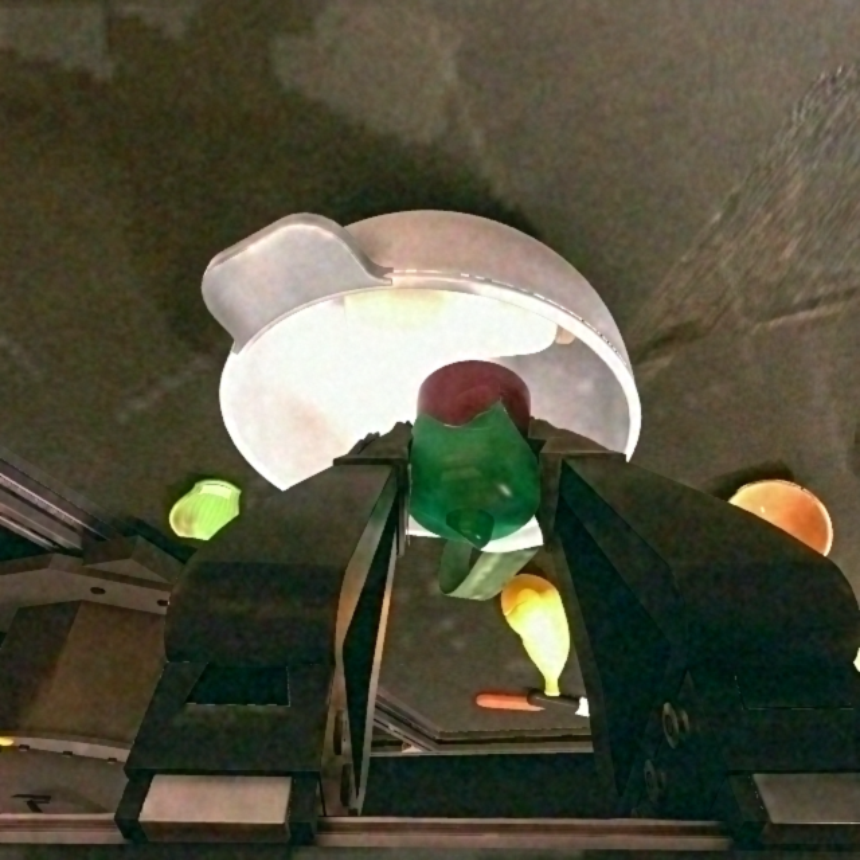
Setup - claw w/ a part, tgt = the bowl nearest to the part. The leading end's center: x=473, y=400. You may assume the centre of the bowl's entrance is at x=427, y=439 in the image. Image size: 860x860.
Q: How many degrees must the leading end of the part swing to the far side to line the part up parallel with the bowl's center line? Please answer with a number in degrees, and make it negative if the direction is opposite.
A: -5

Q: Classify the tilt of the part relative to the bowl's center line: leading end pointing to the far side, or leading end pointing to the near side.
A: far side

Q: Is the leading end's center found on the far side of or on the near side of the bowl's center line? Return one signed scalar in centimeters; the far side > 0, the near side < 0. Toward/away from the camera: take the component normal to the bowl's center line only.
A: -3.41

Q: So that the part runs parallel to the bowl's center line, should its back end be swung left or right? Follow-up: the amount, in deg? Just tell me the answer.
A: 0 degrees
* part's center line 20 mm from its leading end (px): x=472, y=464
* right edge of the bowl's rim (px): x=623, y=450
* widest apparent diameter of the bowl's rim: 397 px
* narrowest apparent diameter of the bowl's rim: 241 px
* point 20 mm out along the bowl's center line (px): x=423, y=498
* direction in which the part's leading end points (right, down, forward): [0.06, -0.74, 0.67]
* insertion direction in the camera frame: [0.06, -0.80, 0.60]
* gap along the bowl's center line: 1.24 cm
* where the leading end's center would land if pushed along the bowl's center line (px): x=474, y=362
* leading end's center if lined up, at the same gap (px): x=425, y=475
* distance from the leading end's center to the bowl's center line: 3.60 cm
